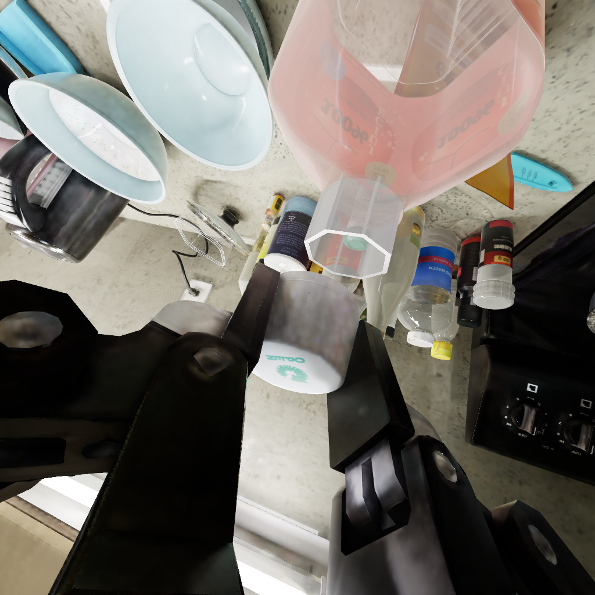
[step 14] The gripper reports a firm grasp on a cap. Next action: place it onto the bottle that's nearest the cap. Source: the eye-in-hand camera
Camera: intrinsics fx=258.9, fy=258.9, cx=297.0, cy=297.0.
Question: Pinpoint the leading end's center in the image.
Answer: [309, 307]
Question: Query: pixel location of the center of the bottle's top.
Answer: [345, 257]
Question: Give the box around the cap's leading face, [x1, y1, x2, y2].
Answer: [262, 269, 360, 335]
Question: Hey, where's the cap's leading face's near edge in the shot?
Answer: [317, 271]
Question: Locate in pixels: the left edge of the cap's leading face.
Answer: [262, 294]
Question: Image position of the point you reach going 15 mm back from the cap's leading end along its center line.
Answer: [298, 345]
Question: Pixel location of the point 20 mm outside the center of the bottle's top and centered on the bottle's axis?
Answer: [328, 317]
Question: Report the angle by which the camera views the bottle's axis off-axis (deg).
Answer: 60
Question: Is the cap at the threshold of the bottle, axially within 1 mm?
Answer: no
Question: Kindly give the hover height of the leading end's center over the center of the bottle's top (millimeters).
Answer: 15.2
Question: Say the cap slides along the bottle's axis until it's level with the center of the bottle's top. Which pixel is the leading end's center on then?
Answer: [321, 267]
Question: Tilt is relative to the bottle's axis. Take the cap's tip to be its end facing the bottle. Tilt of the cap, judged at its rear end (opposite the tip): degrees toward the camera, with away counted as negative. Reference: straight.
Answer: 21°
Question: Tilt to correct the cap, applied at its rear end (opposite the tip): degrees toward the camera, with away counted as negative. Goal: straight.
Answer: -21°
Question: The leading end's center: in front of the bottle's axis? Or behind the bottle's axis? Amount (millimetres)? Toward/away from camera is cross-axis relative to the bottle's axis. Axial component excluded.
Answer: 11.3 mm behind
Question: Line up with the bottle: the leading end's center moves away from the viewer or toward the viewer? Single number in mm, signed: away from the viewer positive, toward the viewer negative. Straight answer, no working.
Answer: -11.3
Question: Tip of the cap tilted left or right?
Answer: Left
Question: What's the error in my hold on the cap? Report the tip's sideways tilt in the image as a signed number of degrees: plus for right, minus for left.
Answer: -2°
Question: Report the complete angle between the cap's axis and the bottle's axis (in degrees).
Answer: 21
